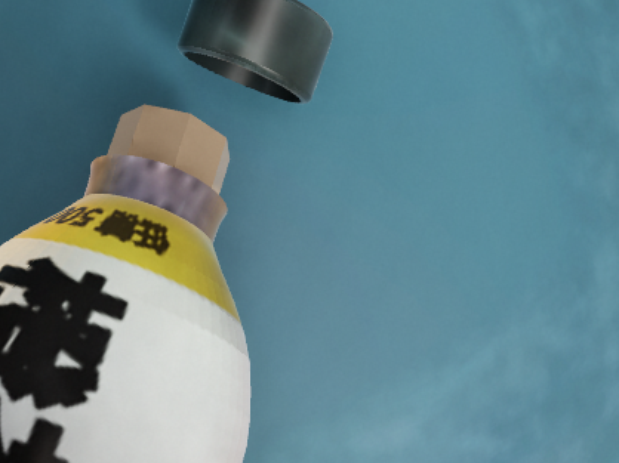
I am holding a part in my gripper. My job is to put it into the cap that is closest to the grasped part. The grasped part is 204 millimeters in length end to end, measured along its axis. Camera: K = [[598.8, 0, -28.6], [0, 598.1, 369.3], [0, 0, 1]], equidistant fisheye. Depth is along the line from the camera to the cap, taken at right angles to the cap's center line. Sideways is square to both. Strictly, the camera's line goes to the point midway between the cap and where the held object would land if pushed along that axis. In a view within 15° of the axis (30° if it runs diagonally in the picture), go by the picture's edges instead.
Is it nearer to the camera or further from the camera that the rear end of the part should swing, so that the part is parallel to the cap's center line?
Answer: further
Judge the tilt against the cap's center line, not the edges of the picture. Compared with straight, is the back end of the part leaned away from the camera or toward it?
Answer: Toward the camera
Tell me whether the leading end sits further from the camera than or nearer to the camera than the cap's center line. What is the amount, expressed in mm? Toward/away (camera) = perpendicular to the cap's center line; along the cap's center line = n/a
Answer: Can't tell exactly from this view: probably between 2.0 mm nearer and 9.0 mm further. A closer look or another angle would help.
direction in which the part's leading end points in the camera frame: [0.36, -0.93, -0.05]
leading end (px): (176, 136)
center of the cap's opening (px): (242, 76)
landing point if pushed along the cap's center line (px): (203, 61)
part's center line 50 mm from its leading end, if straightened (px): (95, 341)
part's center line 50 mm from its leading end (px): (97, 360)
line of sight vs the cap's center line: 82°
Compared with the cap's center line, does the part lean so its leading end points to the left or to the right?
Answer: left
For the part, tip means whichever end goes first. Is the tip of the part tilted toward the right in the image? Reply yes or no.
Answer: no
